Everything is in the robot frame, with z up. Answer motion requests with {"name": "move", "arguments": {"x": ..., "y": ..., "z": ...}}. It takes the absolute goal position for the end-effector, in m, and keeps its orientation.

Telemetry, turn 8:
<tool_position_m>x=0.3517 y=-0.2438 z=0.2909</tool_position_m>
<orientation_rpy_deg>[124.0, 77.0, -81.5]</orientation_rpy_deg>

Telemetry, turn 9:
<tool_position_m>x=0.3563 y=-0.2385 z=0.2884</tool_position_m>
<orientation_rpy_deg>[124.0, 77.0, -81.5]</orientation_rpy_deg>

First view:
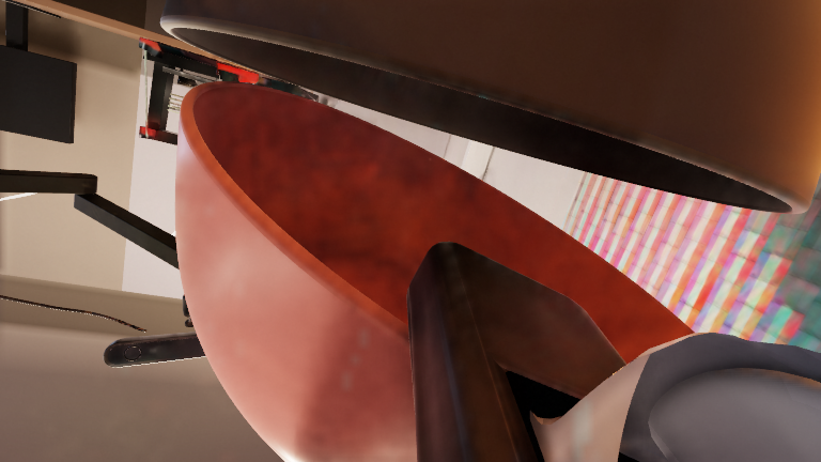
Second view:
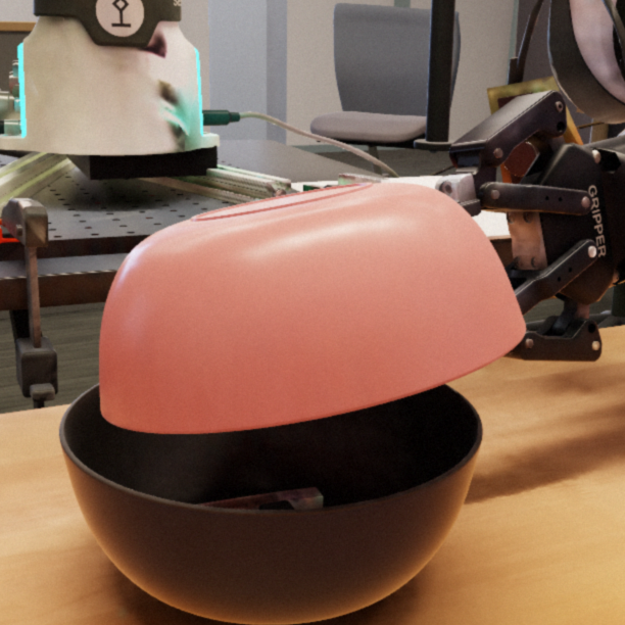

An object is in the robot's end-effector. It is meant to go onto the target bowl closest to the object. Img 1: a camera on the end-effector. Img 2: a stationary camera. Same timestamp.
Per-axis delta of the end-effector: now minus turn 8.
x=0.0046 y=0.0053 z=-0.0025
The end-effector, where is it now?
x=0.3563 y=-0.2385 z=0.2884
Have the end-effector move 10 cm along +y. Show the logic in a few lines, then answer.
Now at x=0.3563 y=-0.2385 z=0.2884
Move by x=0.0000 y=0.1000 z=0.0000
x: 0.3563 + 0.0000 = 0.3563
y: -0.2385 + 0.1000 = -0.1385
z: 0.2884 + 0.0000 = 0.2884
Final answer: {"name": "move", "arguments": {"x": 0.3563, "y": -0.1385, "z": 0.2884}}
